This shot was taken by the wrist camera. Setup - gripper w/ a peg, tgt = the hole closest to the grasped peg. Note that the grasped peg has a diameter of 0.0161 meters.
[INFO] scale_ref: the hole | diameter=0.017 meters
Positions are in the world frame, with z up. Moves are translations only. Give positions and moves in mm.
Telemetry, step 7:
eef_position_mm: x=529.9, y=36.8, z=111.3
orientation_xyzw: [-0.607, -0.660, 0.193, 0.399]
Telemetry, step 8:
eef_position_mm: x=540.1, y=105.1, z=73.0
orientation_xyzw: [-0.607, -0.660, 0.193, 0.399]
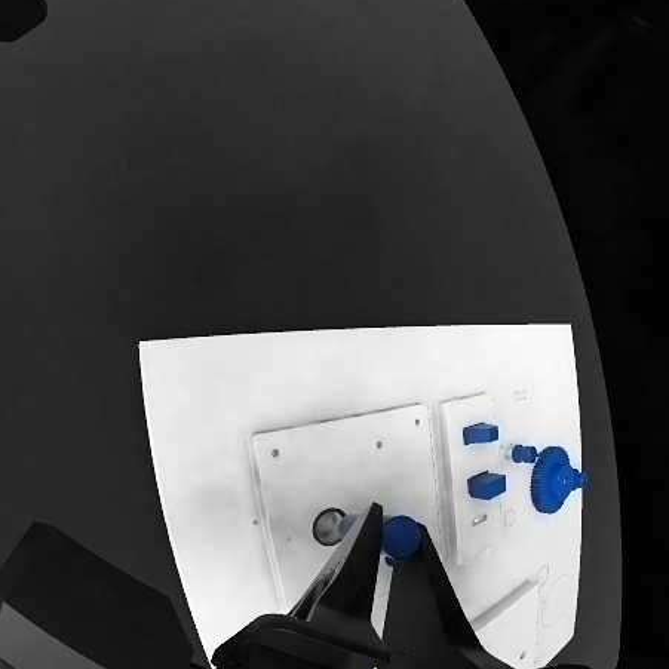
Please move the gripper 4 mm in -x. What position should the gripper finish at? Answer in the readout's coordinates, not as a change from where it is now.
x=536.1, y=105.1, z=73.0
